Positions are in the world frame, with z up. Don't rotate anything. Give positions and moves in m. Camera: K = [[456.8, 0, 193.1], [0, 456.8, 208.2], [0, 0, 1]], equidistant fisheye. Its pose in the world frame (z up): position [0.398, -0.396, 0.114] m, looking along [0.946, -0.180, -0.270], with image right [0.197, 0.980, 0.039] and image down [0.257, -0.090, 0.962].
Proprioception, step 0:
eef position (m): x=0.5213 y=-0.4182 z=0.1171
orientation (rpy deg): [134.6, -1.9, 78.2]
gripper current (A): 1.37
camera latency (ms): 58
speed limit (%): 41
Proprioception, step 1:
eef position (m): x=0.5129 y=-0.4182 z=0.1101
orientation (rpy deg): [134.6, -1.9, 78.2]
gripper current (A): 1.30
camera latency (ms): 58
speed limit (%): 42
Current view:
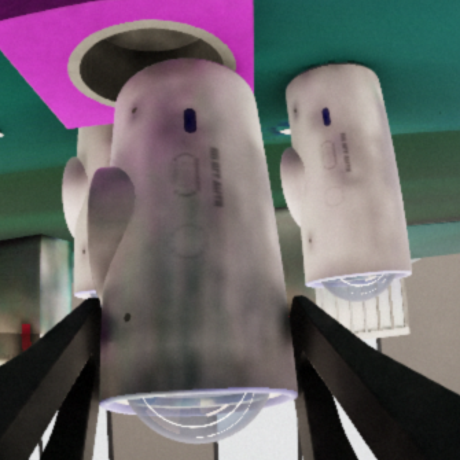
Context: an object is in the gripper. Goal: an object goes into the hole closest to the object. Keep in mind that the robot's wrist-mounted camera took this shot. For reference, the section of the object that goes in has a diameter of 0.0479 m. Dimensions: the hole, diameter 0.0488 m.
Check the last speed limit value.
42%
